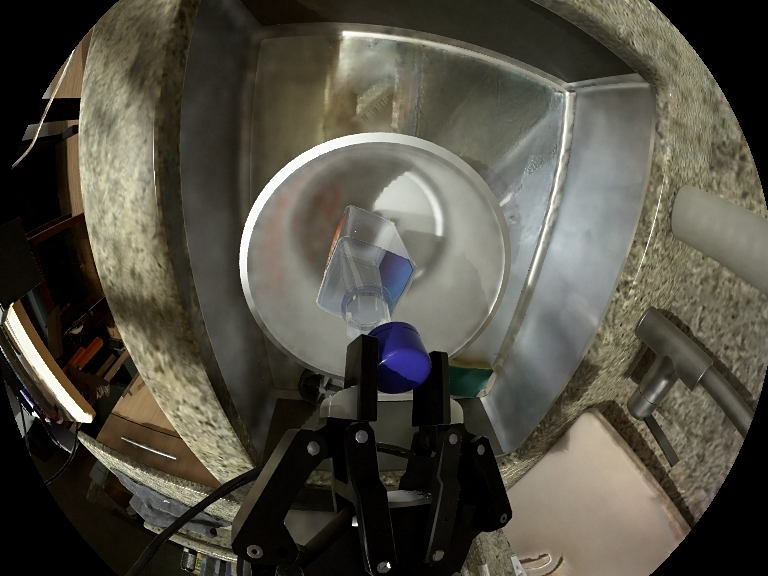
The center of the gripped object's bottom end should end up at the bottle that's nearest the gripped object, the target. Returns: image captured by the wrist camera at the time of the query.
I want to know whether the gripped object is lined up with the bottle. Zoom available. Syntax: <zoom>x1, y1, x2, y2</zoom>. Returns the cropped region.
<zoom>310, 240, 470, 400</zoom>
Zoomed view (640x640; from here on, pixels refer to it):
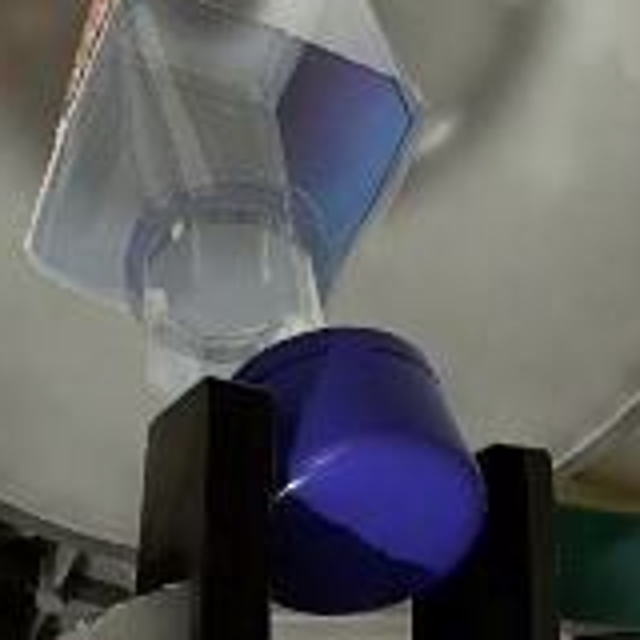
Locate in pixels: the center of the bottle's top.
(233, 356)
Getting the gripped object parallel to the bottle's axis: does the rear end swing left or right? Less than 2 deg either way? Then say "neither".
Left
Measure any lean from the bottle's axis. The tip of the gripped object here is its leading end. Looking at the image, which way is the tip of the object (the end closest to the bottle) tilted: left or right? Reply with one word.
left
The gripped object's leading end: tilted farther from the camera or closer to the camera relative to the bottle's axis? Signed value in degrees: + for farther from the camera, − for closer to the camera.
-2.7
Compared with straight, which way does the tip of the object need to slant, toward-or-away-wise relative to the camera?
Away from the camera
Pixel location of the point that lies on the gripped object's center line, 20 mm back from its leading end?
(363, 533)
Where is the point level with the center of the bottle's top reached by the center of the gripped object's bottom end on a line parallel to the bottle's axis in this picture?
(317, 371)
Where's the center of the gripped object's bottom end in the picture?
(326, 422)
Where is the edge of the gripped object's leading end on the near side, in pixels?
(319, 328)
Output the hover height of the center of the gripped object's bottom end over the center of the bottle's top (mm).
11.2 mm
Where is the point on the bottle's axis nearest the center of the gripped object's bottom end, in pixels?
(236, 407)
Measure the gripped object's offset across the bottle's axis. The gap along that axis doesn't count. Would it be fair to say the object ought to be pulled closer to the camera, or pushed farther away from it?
pulled
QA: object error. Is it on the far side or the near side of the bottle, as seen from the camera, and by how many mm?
Far side, 4.4 mm
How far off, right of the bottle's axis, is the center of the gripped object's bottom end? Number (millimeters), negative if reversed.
11.3
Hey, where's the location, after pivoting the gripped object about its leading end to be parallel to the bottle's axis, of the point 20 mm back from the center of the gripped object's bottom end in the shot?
(345, 531)
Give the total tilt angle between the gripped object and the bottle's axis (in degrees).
6.6 deg
